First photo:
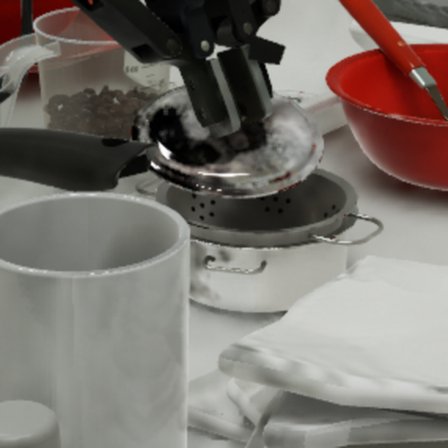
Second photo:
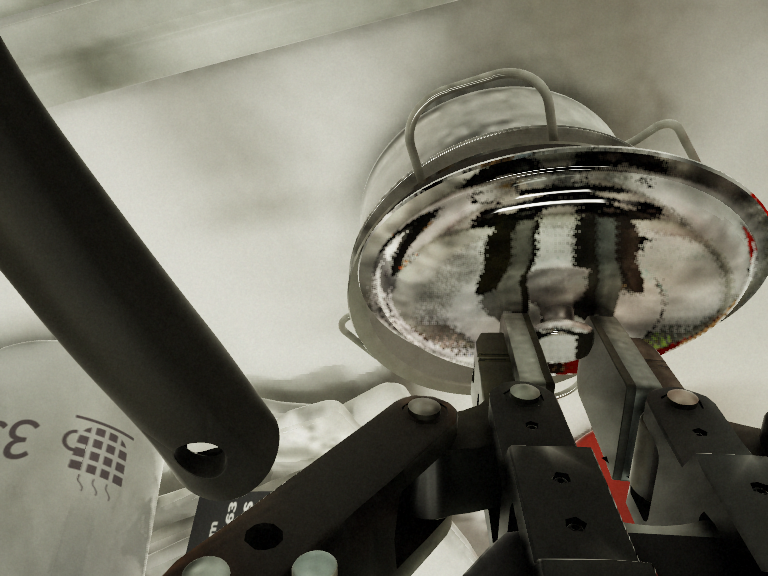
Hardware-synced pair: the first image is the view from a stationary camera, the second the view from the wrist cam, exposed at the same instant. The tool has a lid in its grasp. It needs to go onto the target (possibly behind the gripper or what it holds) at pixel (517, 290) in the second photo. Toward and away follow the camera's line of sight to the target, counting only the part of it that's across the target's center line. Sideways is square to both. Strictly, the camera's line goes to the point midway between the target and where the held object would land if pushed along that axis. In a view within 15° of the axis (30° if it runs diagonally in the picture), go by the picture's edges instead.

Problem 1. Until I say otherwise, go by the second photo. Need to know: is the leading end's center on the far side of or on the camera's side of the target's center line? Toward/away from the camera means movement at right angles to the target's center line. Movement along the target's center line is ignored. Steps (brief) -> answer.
The second photo: leading end at [553, 282], target at [517, 290]
The first photo: leading end at [227, 138], target at [256, 194]
Let g be the gap along the axis, d the offset away from the second photo's camera, and s the offset to the right in the second photo
s ≈ 9.9 mm
In the second photo it looks 0.7 mm out along the axis: 0.72 g + 0.69 d - 0.02 s = 0.7
In the first photo it looks 27.3 mm out along the axis: 0.93 g - 0.16 d + 0.32 s = 27.3
Solving: g = 22.2 mm, d = -21.9 mm
Answer: Camera's side

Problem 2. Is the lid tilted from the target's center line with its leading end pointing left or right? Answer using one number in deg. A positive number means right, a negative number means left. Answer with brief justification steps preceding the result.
Leading end at [553, 282]
10 mm back along its center line: [557, 317]
If it were straight, that would be at [565, 310]
The difference has a component of 9.8 px left
At about 4.31 px/mm, that's 9.8 / 4.31 = 2.3 mm
Its rear end leans asin(2.3 / 10) = 13° that way, so its leading end points right
Answer: 13

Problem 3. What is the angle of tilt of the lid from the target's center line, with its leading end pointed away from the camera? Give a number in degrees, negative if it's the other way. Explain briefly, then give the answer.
If it were straight, the lid would be seen about 47° from end-on
It's seen about 58° from end-on
Its rear end leans 58 - 47 = 11° away from the camera, so its leading end points towards the camera
Answer: -11

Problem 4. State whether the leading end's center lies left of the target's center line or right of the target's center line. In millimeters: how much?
9.9 mm right
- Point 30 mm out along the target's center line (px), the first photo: [257, 136]
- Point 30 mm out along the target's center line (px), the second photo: [543, 369]
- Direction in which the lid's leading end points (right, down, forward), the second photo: [0.05, -0.85, 0.52]
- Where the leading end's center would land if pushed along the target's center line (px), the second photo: [531, 226]
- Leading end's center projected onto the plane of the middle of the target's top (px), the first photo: [227, 180]

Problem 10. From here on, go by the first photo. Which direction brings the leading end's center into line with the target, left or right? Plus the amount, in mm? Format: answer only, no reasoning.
14.9 mm right

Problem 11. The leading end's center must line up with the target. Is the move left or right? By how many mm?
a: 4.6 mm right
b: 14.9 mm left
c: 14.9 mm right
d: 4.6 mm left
c
